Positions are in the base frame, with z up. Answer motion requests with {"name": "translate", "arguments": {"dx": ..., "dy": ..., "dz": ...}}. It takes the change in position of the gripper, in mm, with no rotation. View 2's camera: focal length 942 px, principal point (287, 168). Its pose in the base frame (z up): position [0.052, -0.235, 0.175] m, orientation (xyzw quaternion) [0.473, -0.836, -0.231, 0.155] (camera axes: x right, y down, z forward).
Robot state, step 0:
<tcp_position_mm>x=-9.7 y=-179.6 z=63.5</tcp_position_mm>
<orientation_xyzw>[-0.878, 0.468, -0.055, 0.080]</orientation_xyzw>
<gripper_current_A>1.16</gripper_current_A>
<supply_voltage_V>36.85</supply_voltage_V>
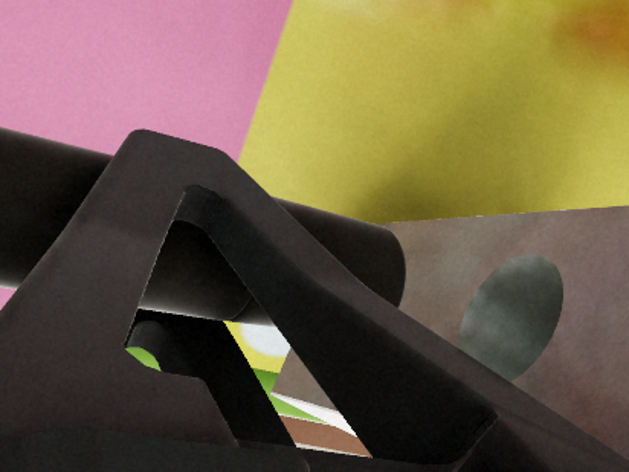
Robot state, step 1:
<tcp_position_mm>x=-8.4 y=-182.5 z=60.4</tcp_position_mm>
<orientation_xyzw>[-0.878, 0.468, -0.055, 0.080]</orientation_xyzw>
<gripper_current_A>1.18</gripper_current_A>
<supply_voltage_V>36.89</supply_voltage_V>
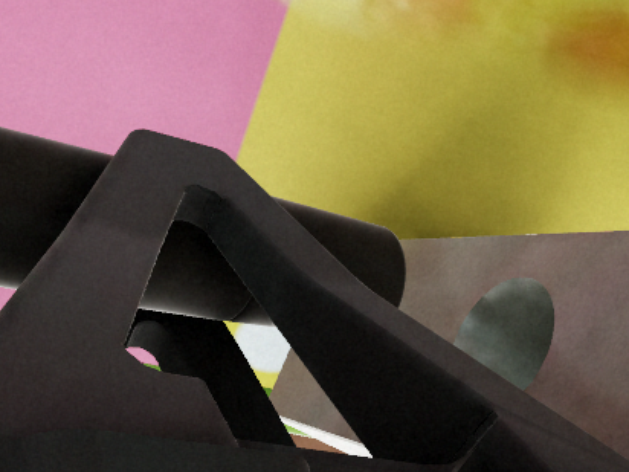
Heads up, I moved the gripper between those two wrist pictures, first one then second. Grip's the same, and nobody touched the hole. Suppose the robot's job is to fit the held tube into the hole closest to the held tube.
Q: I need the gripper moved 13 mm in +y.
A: {"name": "translate", "arguments": {"dx": 0.0, "dy": 13.0, "dz": 0.0}}
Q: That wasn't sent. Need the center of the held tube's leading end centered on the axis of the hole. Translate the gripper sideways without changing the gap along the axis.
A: {"name": "translate", "arguments": {"dx": 1.2, "dy": -2.7, "dz": 2.1}}
